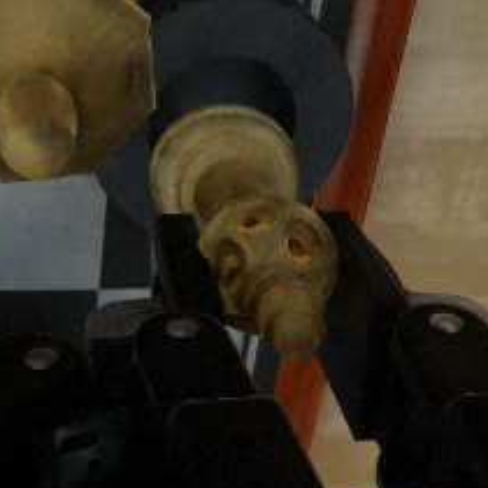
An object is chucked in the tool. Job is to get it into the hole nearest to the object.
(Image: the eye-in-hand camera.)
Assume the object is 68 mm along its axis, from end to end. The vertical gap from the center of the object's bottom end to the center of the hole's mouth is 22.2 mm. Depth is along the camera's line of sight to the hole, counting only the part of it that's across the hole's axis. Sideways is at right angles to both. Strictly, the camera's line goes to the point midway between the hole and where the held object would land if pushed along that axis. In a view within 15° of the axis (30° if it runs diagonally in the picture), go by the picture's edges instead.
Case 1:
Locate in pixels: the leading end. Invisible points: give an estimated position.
[220, 171]

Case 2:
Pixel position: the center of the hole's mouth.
[221, 126]

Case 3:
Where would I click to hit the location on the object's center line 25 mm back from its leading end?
[244, 221]

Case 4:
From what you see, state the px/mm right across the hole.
4.7

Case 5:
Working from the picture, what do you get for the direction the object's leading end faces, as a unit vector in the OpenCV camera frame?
[-0.04, -0.38, 0.92]

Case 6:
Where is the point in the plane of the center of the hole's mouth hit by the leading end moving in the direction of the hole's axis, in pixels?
[198, 122]

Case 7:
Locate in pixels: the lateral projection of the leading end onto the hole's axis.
[246, 176]

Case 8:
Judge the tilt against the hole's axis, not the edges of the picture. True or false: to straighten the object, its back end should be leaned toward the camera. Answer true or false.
false

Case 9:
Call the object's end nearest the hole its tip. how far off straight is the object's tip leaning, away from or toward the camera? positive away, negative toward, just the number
+10°

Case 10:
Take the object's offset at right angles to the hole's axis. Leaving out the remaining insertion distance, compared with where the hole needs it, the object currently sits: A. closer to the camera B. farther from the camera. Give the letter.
A

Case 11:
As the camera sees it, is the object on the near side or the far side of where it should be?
the near side
